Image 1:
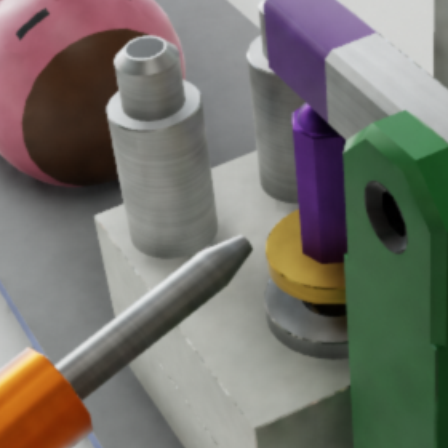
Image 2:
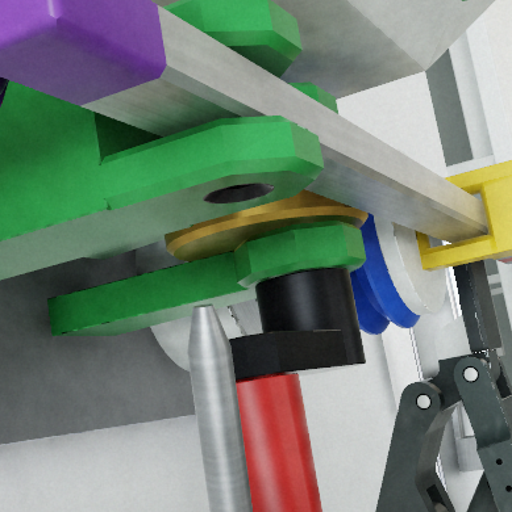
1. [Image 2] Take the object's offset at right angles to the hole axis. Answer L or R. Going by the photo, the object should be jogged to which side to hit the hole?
R
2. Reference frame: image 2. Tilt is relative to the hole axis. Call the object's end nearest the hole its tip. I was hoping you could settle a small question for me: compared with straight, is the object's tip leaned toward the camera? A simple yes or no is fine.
Yes
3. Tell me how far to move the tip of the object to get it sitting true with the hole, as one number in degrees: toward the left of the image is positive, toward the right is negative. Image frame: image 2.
2°
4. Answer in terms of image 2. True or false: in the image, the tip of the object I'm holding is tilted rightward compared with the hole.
True
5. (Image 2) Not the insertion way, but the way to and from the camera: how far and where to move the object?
7 mm farther from the camera
